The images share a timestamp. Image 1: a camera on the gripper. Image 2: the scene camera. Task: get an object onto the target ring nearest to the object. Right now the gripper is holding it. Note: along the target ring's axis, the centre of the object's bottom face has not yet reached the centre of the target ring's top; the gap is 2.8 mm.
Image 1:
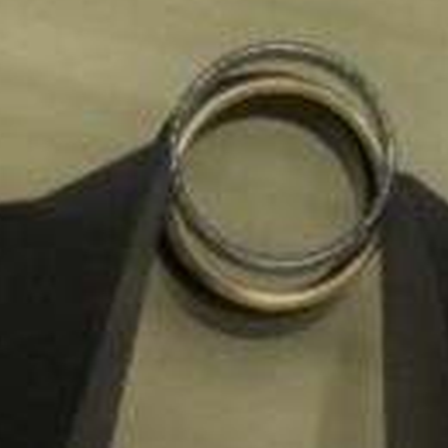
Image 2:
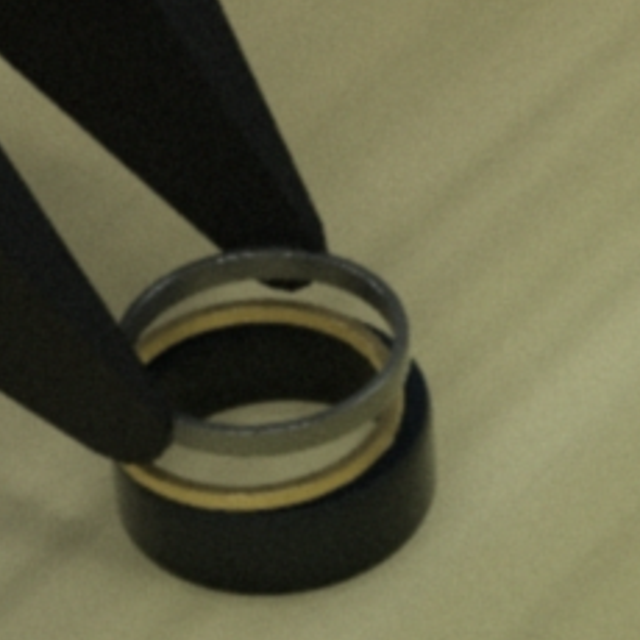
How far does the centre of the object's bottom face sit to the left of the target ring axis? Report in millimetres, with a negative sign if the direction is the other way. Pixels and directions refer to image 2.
-1
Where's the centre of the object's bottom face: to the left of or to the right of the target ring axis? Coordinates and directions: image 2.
right
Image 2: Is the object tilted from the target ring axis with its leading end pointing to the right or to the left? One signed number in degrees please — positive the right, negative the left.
0.3
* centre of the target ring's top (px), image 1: [280, 181]
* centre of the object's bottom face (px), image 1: [280, 158]
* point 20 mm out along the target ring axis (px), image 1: [302, 84]
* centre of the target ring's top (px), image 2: [251, 393]
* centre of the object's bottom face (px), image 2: [263, 363]
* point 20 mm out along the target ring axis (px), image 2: [229, 170]
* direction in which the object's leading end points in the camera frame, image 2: [0.07, 0.79, 0.61]
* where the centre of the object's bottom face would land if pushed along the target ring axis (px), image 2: [266, 394]
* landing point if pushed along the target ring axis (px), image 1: [278, 170]
